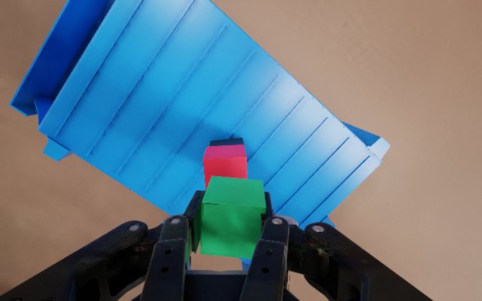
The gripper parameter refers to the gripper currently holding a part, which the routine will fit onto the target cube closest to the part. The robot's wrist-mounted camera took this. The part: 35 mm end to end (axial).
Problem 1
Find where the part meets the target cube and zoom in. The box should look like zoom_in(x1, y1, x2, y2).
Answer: zoom_in(160, 160, 290, 290)
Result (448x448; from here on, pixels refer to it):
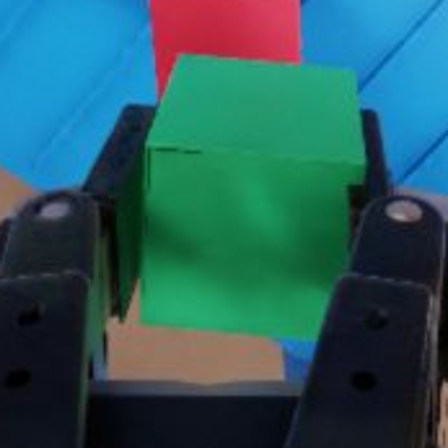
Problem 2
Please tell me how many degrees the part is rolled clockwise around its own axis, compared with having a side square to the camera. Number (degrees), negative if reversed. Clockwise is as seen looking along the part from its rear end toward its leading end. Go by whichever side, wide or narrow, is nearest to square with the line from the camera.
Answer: -2
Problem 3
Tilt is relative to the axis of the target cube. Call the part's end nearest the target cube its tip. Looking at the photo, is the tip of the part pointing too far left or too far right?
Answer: It's pointing too far right.
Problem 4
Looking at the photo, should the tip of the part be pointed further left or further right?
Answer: It should be pointed further left.
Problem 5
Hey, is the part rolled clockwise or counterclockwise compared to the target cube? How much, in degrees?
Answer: 7° clockwise
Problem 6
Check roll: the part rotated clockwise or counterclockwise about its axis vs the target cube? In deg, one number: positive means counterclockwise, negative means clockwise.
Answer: -7
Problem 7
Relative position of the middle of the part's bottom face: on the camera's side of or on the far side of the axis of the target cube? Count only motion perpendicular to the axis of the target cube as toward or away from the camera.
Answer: Far side
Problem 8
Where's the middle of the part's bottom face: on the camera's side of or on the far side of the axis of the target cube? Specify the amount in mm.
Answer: 3.9 mm to the far side
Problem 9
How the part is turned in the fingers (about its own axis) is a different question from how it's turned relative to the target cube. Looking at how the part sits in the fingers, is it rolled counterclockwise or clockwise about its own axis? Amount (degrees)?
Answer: 7° clockwise
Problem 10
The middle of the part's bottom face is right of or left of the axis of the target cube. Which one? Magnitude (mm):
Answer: 6.7 mm right
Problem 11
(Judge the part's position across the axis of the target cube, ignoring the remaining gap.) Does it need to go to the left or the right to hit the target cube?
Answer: left
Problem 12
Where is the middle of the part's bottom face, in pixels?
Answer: [260, 139]
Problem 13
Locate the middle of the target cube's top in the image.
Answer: [228, 60]
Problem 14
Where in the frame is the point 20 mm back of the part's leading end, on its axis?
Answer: [253, 195]
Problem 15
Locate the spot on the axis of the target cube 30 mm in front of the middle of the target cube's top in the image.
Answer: [227, 121]
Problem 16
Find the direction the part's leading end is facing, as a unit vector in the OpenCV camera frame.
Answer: [0.04, -0.30, 0.95]
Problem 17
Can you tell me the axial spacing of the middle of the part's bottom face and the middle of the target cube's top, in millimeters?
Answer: 30.7
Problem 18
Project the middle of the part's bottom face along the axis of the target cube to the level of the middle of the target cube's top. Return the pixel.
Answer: [256, 75]
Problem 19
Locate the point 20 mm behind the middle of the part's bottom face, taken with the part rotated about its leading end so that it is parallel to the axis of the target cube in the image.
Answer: [263, 194]
